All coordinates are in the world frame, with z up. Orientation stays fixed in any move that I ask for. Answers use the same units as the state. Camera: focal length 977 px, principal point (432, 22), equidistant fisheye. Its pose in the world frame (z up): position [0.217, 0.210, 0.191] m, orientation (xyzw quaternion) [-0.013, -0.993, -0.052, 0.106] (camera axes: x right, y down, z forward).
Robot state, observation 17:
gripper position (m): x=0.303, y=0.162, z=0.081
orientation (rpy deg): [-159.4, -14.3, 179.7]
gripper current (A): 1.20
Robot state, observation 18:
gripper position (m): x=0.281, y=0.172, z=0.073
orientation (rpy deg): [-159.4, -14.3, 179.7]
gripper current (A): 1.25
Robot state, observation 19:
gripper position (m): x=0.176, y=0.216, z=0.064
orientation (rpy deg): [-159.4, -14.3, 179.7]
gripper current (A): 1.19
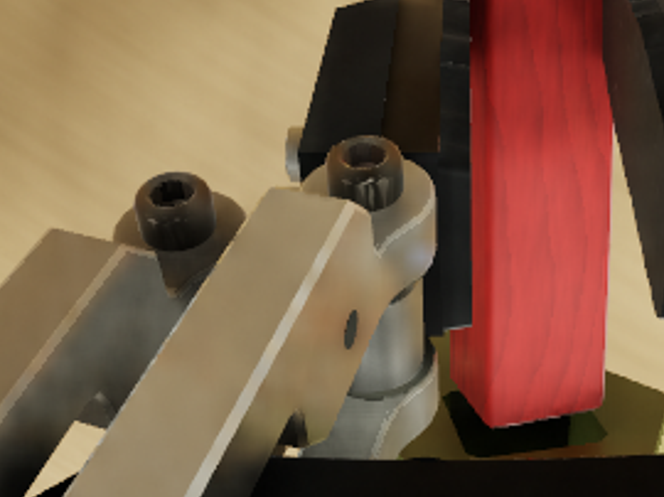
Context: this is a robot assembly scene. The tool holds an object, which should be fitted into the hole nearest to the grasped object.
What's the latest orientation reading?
[-159.4, -14.3, 179.7]
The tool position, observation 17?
x=0.303, y=0.162, z=0.081
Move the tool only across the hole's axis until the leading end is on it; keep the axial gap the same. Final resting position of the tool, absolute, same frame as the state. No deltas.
x=0.177, y=0.216, z=0.066
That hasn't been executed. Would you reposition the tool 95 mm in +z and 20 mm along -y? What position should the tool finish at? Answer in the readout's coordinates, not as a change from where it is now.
x=0.176, y=0.196, z=0.159
